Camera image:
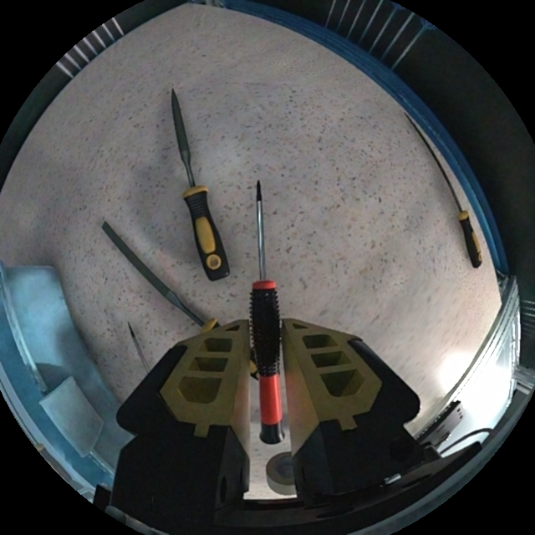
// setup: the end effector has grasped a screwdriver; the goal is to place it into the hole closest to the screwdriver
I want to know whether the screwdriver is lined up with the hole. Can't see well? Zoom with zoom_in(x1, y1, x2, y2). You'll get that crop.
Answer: zoom_in(210, 370, 350, 510)
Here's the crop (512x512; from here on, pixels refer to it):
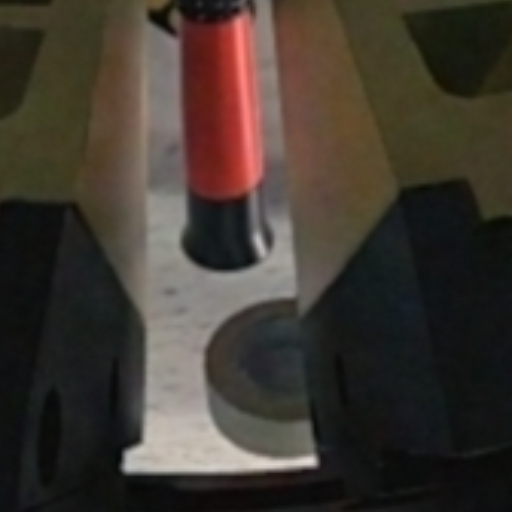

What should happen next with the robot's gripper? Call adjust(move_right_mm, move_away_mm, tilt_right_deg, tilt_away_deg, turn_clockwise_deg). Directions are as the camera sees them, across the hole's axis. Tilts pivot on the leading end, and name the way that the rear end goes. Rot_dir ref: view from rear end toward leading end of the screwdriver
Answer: adjust(10.4, -4.8, 1, -4, 0)
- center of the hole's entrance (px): (289, 356)
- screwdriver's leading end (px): (227, 245)
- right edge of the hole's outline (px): (342, 353)
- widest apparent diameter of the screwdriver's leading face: 94 px
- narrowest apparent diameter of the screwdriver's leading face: 61 px
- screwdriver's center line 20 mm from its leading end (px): (222, 161)
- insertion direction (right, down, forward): [0.04, 1.00, 0.05]
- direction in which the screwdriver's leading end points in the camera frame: [0.05, 1.00, -0.02]
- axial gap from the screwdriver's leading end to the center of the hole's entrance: 32.5 mm
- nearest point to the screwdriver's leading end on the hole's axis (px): (292, 264)
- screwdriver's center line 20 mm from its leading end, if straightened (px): (223, 168)
